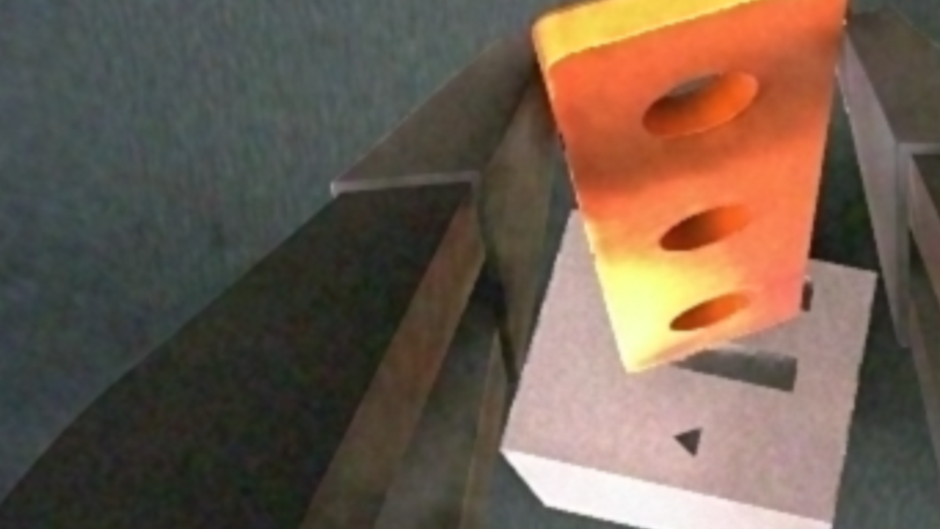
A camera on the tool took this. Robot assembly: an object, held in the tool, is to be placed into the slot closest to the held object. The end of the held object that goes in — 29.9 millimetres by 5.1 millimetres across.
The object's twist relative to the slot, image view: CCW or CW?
CCW
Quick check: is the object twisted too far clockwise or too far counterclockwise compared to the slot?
counterclockwise
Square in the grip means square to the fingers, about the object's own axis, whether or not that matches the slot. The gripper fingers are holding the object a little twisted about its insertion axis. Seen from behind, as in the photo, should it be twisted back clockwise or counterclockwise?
Clockwise
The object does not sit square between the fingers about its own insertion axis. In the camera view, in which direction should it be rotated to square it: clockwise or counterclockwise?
Clockwise
